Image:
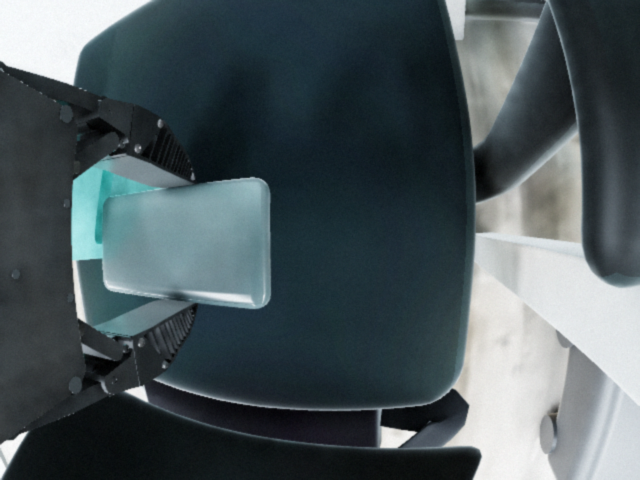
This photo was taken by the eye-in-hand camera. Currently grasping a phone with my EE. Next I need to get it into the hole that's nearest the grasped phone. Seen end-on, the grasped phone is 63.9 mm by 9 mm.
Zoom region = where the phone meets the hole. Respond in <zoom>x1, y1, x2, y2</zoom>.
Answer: <zoom>60, 70, 340, 350</zoom>
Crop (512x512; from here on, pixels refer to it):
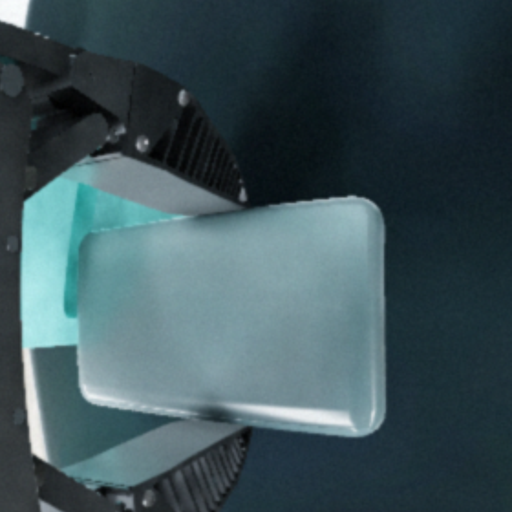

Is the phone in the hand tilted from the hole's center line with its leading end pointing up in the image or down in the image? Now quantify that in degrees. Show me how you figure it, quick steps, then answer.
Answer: Leading end at [81, 317]
50 mm back along its center line: [165, 317]
If it were straight, that would be at [163, 348]
The difference has a component of 30.4 px up in the image
At about 3.04 px/mm, that's 30.4 / 3.04 = 10.0 mm
Its rear end leans asin(10.0 / 50) = 12° that way, so its leading end points down in the image
Answer: Down, 12°

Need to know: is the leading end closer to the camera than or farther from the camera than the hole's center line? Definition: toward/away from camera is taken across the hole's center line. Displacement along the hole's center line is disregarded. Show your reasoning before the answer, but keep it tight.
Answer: Leading end at [81, 317], hole at [81, 234]
Gap along the axis ≈ 7.7 mm
Pushed straight in, it lands at [71, 313]
Its miss has a component of 11.7 px farther from the camera
Scale that way ≈ 1.99 px/mm
Offset = 11.7 / 1.99 = 5.9 mm
Answer: Farther

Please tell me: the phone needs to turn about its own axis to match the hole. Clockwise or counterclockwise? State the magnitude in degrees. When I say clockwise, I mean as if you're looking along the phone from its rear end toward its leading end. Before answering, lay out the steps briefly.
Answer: Across its leading end, its midline runs from [82, 243] to [84, 392]
Matched to the hole, that would run from [81, 242] to [85, 391]
So it's rolled about 2° clockwise
Answer: Counterclockwise, 2°

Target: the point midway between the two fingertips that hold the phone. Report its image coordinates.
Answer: [226, 316]

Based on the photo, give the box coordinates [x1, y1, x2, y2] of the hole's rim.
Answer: [63, 149, 101, 318]

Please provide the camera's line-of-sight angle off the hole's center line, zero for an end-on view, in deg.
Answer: 34°

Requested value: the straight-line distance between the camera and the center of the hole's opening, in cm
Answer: 24.2 cm
